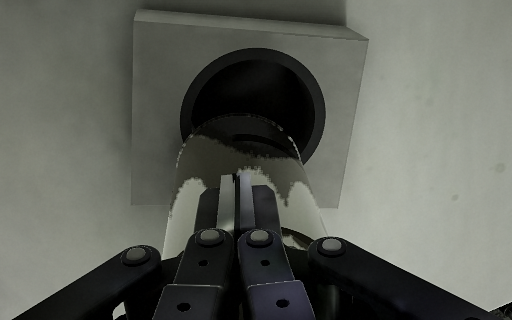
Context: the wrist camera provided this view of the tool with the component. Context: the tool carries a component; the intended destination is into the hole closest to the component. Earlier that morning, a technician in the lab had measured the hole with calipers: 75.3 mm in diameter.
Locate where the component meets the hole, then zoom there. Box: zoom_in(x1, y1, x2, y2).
zoom_in(70, 0, 370, 300)
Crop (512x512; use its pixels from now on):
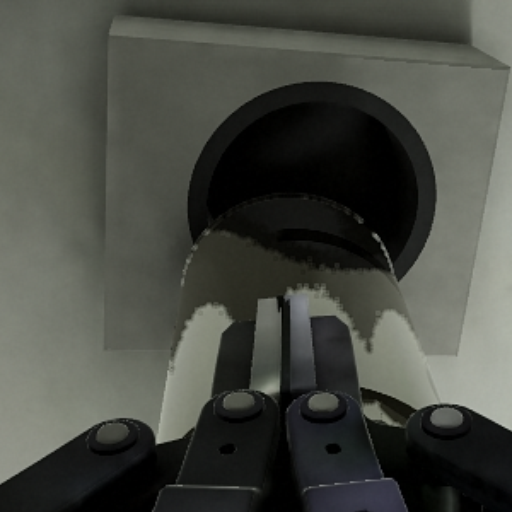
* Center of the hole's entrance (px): (314, 207)
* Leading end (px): (288, 294)
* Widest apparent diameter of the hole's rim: 214 px
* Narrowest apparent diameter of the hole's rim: 198 px
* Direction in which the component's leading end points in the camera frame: [-0.07, -0.39, 0.92]
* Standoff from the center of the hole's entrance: 1.91 cm
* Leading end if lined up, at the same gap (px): (323, 226)
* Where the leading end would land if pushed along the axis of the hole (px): (282, 272)

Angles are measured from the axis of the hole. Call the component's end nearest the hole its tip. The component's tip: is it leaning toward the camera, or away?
away

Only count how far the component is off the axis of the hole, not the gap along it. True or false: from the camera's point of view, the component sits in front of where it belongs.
False

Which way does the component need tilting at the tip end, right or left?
Left

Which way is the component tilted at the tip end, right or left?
Right
